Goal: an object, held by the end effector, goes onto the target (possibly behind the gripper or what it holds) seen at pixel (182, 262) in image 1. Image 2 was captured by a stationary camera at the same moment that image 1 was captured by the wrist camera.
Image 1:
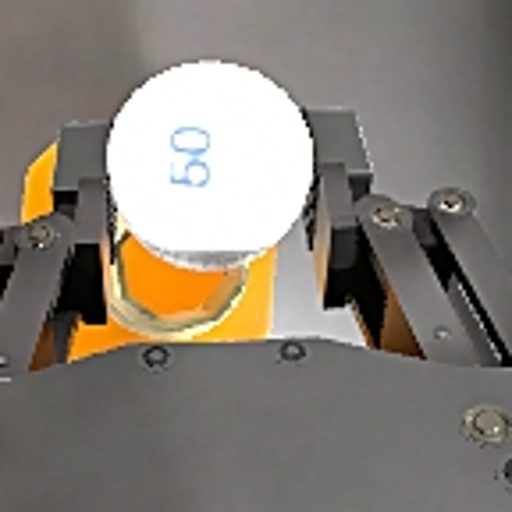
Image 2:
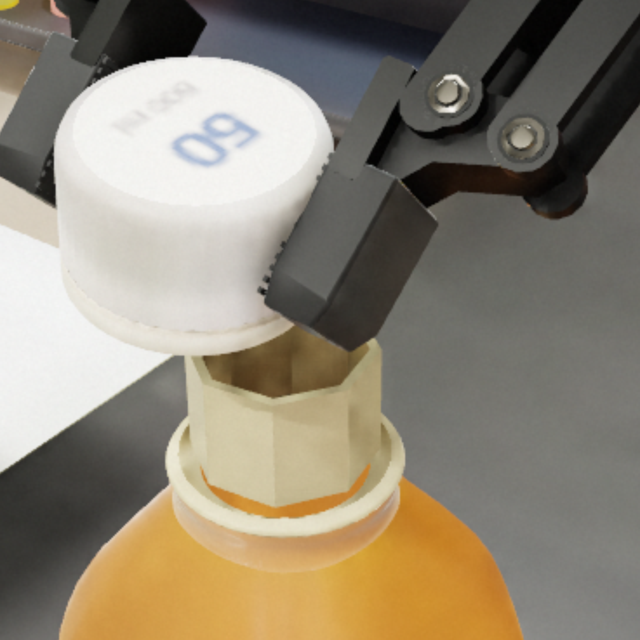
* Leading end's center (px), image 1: [208, 178]
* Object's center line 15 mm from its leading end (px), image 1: [209, 164]
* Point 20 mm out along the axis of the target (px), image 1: [199, 265]
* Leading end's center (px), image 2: [193, 263]
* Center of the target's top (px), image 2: [281, 345]
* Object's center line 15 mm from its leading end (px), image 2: [194, 167]
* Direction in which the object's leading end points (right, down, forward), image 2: [-0.02, 0.76, 0.64]
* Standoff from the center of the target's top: 20.4 mm
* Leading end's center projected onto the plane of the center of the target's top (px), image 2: [201, 397]
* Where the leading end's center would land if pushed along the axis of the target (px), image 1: [190, 184]
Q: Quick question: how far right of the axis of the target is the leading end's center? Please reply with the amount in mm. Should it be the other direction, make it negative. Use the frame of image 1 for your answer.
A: +1.5
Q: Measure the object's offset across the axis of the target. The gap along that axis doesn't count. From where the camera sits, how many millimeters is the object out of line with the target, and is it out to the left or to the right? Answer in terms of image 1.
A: 1.5 mm, to the right
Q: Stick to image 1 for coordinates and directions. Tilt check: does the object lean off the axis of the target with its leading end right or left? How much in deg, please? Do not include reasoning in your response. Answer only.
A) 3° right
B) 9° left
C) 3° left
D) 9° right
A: D
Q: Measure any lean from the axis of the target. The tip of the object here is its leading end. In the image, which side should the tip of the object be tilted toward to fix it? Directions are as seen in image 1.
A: Left
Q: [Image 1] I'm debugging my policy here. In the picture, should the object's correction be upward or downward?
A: Downward
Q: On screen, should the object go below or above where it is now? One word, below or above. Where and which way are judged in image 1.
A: below
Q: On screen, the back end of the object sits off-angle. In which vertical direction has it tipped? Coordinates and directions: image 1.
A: Up
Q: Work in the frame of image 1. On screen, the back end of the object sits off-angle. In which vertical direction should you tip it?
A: Down
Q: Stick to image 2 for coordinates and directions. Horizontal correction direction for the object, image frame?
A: right
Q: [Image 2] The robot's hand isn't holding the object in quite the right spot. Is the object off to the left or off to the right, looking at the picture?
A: It's off to the left.
